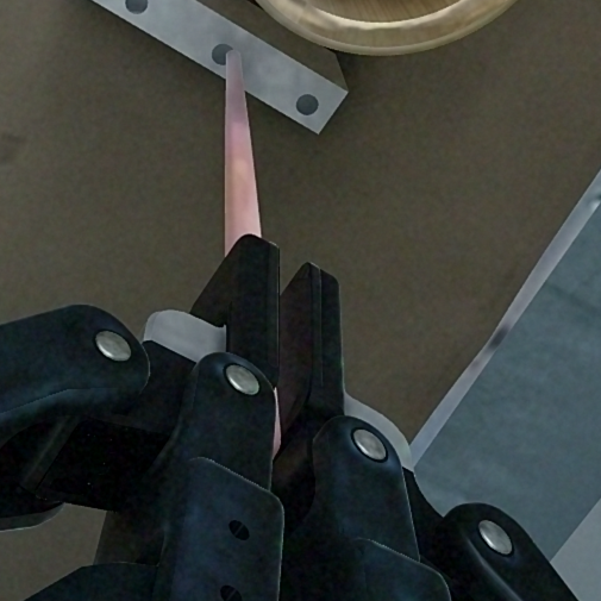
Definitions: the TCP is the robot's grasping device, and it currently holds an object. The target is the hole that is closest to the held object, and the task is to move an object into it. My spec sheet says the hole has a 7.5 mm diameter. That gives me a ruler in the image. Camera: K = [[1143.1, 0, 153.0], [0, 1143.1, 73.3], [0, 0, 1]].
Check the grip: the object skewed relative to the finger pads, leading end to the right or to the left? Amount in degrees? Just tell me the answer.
Right, 1°
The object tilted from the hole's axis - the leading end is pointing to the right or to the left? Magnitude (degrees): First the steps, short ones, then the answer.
Leading end at (233, 55)
50 mm back along its center line: (235, 98)
If it were straight, that would be at (237, 109)
The difference has a component of 1.3 px to the left
At about 3.49 px/mm, that's 1.3 / 3.49 = 0.4 mm
Its rear end leans asin(0.4 / 50) = 0° that way
Answer: 0°
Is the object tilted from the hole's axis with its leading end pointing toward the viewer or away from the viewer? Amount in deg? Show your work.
If it were straight, the object would be seen about 18° from end-on
It's seen about 14° from end-on
Its rear end leans 18 - 14 = 4° toward the viewer, so its leading end points away from the viewer
Answer: Away, 4°
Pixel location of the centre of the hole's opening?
(222, 54)
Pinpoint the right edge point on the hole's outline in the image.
(234, 53)
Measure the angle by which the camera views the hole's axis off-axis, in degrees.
18°
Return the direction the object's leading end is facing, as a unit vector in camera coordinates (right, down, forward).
[0.05, -0.26, 0.96]
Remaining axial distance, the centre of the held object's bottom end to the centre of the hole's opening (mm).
1.2 mm
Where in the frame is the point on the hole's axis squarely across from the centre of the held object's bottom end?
(222, 55)
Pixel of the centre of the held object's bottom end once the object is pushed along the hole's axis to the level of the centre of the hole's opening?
(233, 54)
